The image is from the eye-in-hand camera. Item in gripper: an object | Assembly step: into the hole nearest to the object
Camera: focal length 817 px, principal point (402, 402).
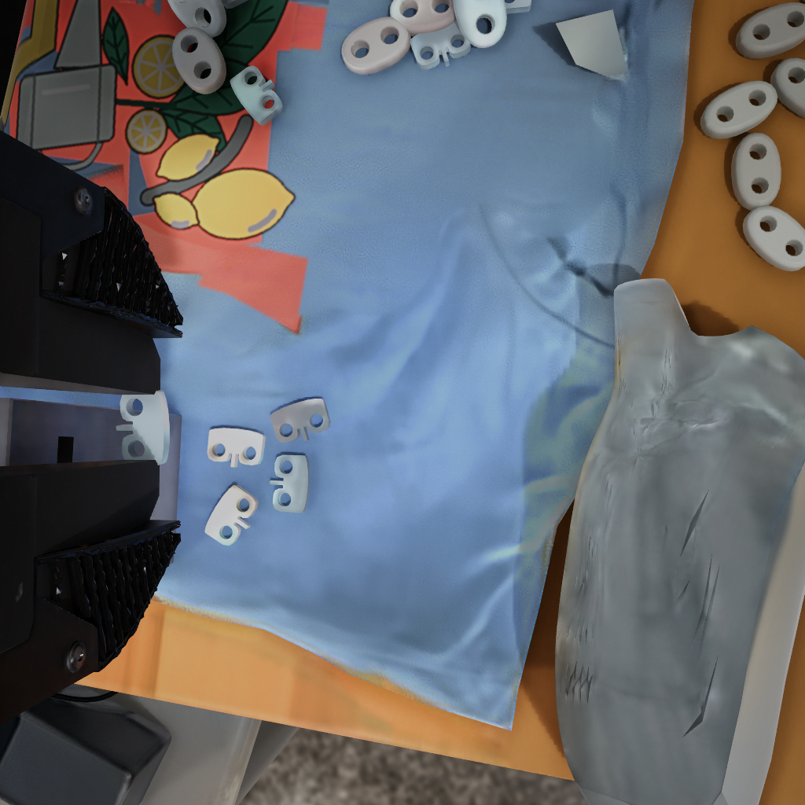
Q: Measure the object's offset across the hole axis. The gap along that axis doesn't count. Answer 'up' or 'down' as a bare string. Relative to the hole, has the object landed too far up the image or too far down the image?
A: up

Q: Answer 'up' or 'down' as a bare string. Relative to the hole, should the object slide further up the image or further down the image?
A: down

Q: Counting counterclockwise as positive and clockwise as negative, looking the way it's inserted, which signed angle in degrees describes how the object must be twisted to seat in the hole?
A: -8°

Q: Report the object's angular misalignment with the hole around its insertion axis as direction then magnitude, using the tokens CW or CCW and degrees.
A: CCW 8

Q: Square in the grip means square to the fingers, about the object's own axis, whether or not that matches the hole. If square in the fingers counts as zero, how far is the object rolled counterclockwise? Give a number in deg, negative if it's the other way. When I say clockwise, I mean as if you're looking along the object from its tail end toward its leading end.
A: 7

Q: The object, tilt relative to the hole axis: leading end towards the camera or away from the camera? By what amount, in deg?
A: 1 deg away

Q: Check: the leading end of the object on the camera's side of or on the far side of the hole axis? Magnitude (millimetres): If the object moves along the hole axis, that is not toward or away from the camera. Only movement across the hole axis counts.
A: 3.0 mm to the far side

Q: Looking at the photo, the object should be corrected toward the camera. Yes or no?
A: Yes

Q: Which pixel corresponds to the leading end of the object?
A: (119, 427)

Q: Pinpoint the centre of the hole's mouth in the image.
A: (63, 480)

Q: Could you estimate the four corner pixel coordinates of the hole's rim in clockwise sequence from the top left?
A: (58, 436), (73, 436), (68, 524), (53, 526)

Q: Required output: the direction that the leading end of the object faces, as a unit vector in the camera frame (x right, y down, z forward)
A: [-0.99, 0.00, 0.16]

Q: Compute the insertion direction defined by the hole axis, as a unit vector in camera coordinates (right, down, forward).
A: [-0.99, -0.03, 0.14]

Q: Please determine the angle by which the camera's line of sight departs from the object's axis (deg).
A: 62

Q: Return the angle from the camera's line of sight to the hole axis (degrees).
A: 60

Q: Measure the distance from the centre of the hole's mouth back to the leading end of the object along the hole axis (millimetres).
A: 11.8

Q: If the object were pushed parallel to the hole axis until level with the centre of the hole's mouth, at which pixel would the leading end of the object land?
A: (74, 425)

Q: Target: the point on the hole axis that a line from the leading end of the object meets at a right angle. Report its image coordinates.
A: (109, 483)
